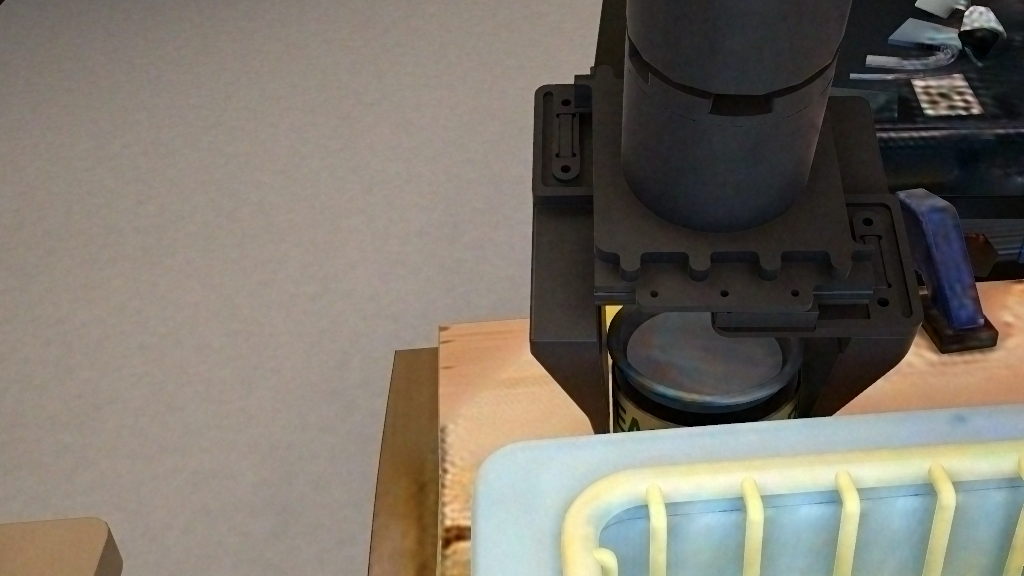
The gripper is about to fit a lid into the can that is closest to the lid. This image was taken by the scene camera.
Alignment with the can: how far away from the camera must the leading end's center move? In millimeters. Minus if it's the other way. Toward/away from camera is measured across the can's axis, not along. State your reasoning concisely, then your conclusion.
Leading end at (703, 357), can at (705, 366)
Gap along the axis ≈ 0.7 mm
Pushed straight in, it lands at (703, 358)
Its miss has a component of 7.6 px further from the camera
Scale that way ≈ 1.83 px/mm
Offset = 7.6 / 1.83 = 4.2 mm
=> -4.2

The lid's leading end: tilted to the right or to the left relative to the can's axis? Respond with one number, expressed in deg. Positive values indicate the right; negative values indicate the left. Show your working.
Leading end at (703, 357)
10 mm back along its center line: (704, 334)
If it were straight, that would be at (704, 334)
The difference has a component of 0.5 px to the right
At about 2.96 px/mm, that's 0.5 / 2.96 = 0.2 mm
Its tail end leans asin(0.2 / 10) = 1° that way, so its leading end points to the left
=> -1

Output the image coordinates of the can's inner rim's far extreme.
(707, 312)

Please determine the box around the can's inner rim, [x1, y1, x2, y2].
[615, 313, 797, 427]

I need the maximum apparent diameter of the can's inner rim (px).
182

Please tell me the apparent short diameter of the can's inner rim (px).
114

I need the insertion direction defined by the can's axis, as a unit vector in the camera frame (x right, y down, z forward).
[0.07, 0.81, 0.58]

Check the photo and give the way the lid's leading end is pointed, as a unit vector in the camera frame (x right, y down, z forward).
[0.05, 0.81, 0.58]
